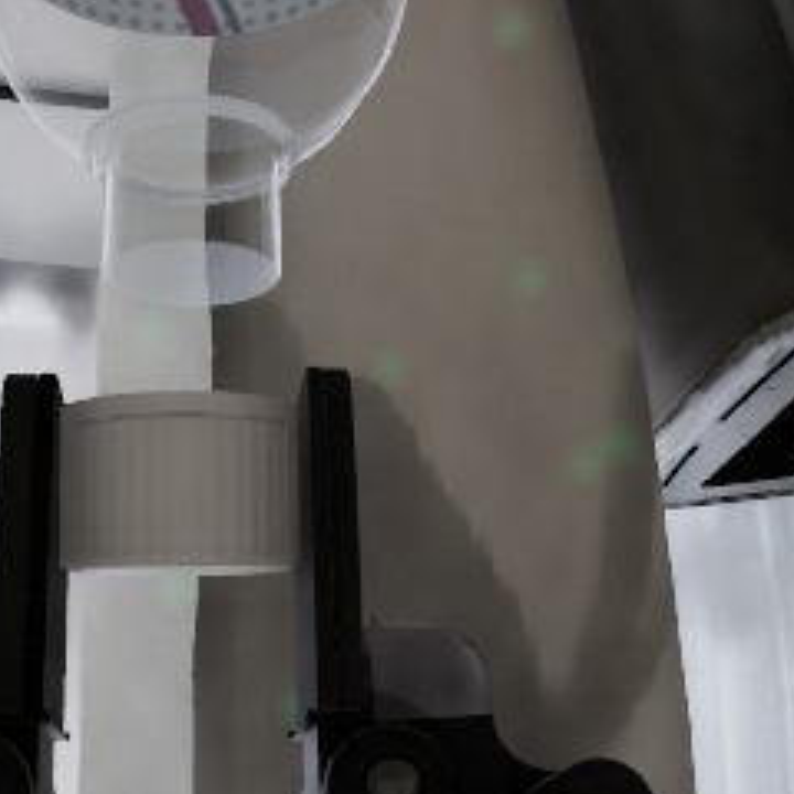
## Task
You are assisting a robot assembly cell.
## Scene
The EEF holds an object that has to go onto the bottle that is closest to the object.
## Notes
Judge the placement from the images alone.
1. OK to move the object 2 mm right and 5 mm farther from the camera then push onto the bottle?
Not yet. Tilt the object's tail end 5 degrees closer to the camera, pivoting on its leading end. Then make that move, and push it straight on.
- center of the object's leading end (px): (177, 414)
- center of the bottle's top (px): (191, 276)
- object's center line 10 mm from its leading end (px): (178, 500)
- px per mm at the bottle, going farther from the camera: 3.0
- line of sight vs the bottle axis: 68 degrees

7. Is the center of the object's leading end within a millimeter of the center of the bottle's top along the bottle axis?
no
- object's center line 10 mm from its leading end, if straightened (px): (177, 499)
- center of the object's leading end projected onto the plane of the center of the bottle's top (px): (178, 260)
